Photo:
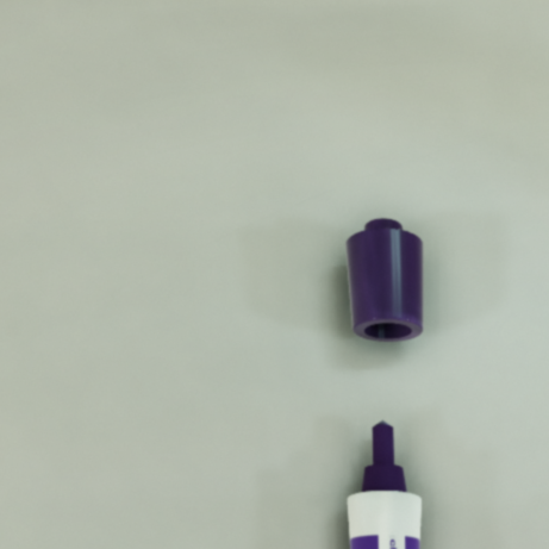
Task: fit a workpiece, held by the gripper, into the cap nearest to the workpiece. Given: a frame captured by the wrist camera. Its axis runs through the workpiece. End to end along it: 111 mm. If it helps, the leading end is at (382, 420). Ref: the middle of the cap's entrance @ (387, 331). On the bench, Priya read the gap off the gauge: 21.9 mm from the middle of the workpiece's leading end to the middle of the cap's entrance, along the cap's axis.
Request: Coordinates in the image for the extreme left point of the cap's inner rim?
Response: (363, 331)
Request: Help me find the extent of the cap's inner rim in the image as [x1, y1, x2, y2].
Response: [363, 322, 411, 338]
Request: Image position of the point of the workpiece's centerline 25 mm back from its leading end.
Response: (384, 522)
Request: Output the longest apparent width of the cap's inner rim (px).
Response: 48 px
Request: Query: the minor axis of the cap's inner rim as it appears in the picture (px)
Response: 16 px
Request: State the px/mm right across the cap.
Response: 4.3
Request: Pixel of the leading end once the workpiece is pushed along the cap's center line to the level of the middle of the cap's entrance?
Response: (380, 334)
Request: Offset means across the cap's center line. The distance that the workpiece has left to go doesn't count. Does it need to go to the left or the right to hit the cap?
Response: right
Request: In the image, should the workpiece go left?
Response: No
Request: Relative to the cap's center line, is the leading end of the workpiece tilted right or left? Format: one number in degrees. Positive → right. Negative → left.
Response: -0.6
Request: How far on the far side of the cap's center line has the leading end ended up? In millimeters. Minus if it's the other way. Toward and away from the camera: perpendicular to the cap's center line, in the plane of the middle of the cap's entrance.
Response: 2.4
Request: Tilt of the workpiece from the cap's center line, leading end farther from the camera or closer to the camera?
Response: farther
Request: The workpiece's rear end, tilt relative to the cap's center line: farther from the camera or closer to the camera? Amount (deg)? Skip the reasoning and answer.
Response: closer, 3.8 degrees
